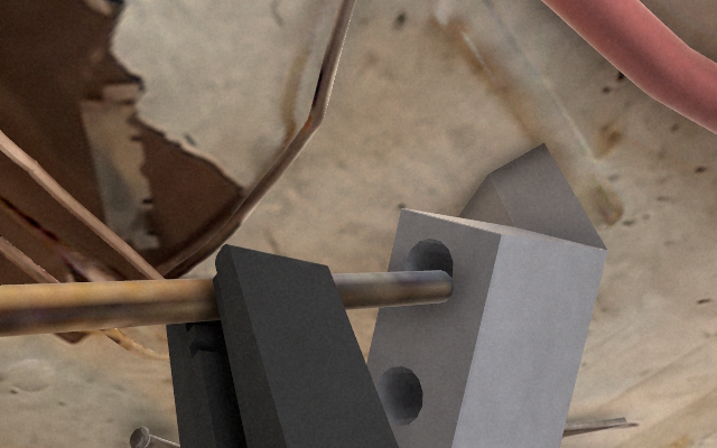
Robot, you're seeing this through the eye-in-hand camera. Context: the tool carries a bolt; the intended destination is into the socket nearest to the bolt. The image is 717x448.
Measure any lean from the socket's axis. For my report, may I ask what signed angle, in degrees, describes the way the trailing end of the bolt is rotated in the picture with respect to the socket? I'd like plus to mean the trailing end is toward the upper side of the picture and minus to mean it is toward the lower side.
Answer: -4°

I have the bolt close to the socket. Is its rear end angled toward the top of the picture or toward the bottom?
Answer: Bottom

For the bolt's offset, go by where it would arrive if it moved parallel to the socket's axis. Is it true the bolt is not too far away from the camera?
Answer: Yes

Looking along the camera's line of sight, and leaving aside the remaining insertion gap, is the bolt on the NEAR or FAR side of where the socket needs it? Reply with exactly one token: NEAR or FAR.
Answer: NEAR

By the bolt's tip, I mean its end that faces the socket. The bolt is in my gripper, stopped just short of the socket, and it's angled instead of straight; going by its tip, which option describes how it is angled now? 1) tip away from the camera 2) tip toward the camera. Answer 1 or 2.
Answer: 2

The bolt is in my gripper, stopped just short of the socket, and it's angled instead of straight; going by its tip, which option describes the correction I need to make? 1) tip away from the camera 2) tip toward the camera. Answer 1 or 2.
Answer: 1

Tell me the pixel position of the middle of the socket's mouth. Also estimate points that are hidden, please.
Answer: (428, 268)

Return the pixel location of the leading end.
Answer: (444, 286)

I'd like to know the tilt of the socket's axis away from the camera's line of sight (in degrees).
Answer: 36°

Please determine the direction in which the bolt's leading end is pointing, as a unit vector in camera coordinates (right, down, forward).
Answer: [0.70, 0.02, 0.72]

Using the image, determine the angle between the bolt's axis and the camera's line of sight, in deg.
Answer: 38°

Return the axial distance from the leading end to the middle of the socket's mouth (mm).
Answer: 1.3 mm

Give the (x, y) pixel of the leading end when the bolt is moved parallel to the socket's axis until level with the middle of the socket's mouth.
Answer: (448, 286)

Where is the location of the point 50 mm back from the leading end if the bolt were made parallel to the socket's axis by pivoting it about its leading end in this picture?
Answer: (221, 273)
